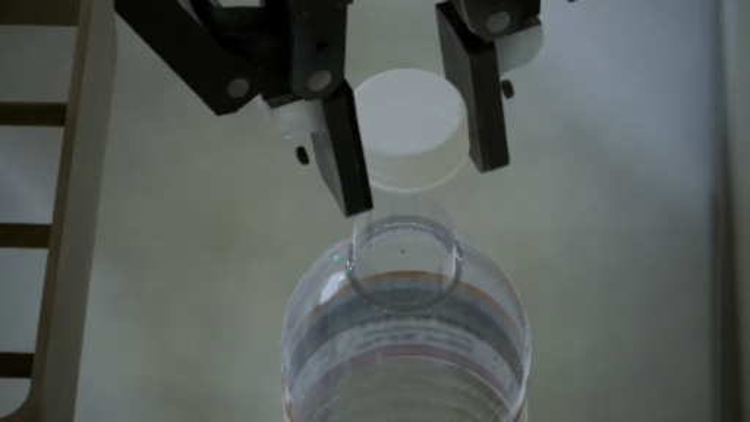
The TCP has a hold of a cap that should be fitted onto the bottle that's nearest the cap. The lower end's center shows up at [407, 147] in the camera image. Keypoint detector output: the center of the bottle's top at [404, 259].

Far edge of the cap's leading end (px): [406, 101]
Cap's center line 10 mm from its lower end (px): [405, 117]
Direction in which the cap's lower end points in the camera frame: [0.03, 0.65, 0.76]
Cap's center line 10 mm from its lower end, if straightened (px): [406, 119]
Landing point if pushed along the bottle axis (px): [407, 258]
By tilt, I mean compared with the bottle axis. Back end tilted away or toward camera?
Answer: away
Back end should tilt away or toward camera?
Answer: toward
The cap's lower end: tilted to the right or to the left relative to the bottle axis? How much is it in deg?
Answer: Right, 1 degree
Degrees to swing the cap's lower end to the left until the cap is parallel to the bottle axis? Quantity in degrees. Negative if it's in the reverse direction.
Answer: 1
